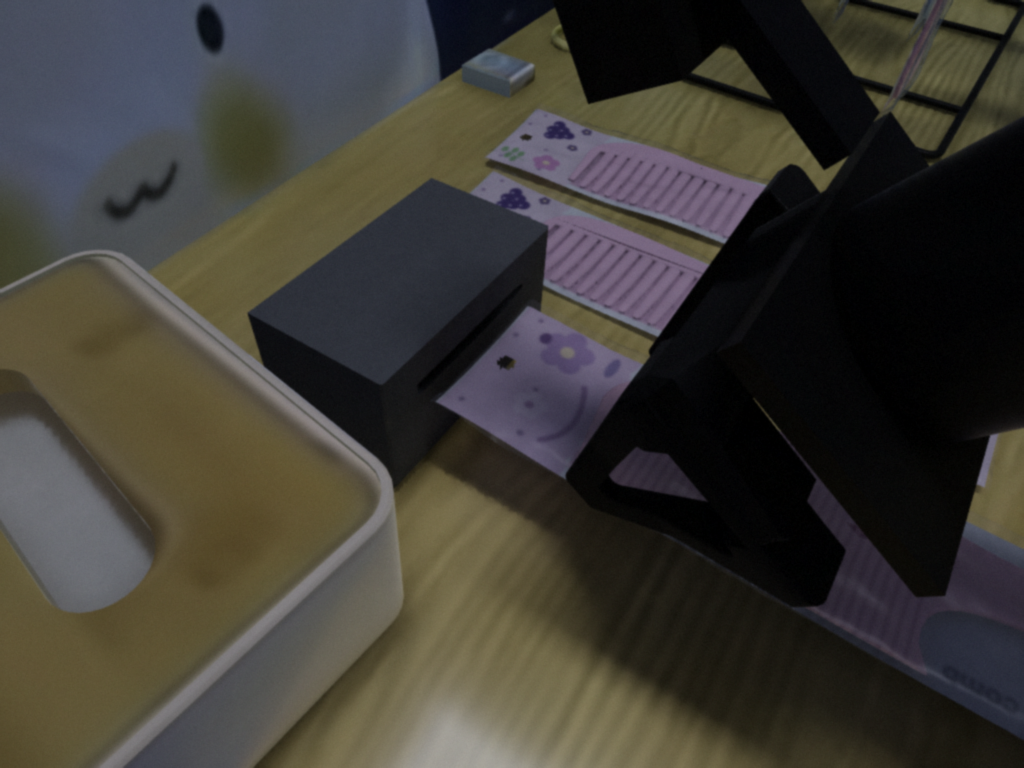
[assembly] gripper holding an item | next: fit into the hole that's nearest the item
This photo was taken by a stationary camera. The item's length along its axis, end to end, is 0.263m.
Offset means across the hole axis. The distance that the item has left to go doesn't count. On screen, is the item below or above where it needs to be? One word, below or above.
below
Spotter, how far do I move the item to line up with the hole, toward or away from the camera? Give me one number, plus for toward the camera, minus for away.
+3.7 mm
